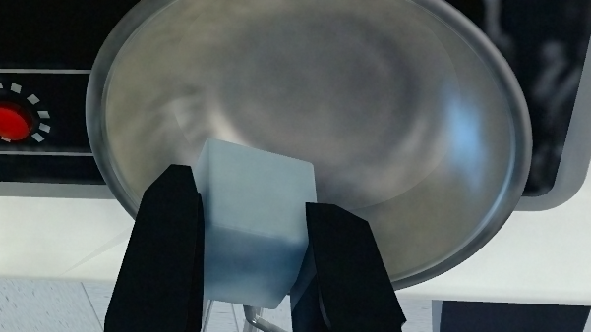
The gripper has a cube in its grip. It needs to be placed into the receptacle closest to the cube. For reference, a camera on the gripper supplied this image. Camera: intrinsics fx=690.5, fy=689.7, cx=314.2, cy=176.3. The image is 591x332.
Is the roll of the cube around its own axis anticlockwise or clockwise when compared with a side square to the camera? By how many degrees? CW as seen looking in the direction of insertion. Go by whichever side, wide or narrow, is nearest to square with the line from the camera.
21 degrees clockwise
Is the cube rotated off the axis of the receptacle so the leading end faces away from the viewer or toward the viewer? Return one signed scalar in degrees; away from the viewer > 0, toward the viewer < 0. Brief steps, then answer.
Leading end at (242, 186)
20 mm back along its center line: (244, 257)
If it were straight, that would be at (225, 253)
The difference has a component of 1.1 px away from the viewer
At about 3.11 px/mm, that's 1.1 / 3.11 = 0.4 mm
Its back end leans asin(0.4 / 20) = 1° that way, so its leading end points toward the viewer
Final answer: -1
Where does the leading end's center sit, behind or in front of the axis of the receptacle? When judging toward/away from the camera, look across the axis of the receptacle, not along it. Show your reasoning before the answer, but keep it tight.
Leading end at (242, 186), receptacle at (302, 163)
Gap along the axis ≈ 4.8 mm
Pushed straight in, it lands at (246, 172)
Its miss has a component of 20.3 px away from the viewer
Scale that way ≈ 3.2 px/mm
Offset = 20.3 / 3.2 = 6.3 mm
Final answer: behind
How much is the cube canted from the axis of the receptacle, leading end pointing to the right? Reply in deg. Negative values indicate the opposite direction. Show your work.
Leading end at (242, 186)
20 mm back along its center line: (244, 257)
If it were straight, that would be at (225, 253)
The difference has a component of 19.7 px to the right
At about 4.9 px/mm, that's 19.7 / 4.9 = 4.0 mm
Its back end leans asin(4.0 / 20) = 12° that way, so its leading end points to the left
Final answer: -12
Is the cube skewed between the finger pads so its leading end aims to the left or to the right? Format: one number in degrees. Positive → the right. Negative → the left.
0
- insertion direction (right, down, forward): [0.10, -0.68, 0.73]
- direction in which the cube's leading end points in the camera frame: [-0.09, -0.72, 0.69]
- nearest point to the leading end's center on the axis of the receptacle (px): (299, 178)
